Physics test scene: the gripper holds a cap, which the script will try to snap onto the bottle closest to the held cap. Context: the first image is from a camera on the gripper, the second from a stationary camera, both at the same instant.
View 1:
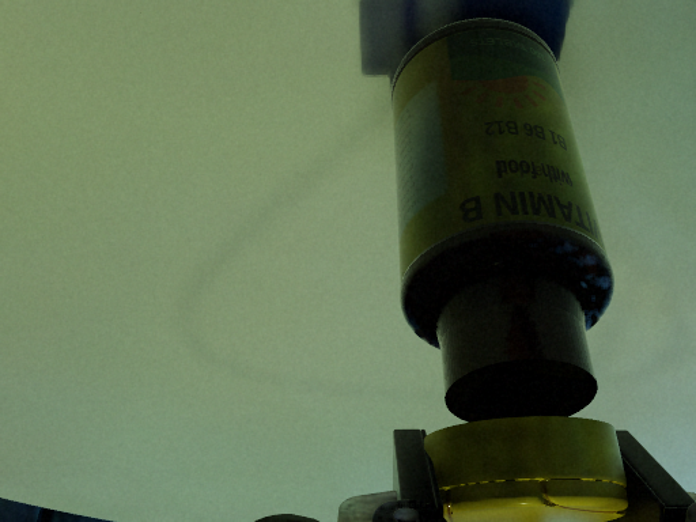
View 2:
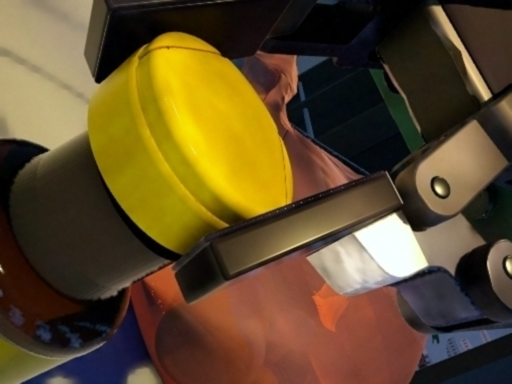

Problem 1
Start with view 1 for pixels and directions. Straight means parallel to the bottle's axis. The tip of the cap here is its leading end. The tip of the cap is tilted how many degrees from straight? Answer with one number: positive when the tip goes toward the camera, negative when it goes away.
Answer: +13°

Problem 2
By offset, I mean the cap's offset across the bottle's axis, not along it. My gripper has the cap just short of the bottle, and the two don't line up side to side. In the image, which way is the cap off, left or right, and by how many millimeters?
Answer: Left, 1.8 mm

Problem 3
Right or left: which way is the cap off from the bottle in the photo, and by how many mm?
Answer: Left, 1.8 mm

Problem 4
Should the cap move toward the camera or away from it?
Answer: toward

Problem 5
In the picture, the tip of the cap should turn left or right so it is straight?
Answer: left

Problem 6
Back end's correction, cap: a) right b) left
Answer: a
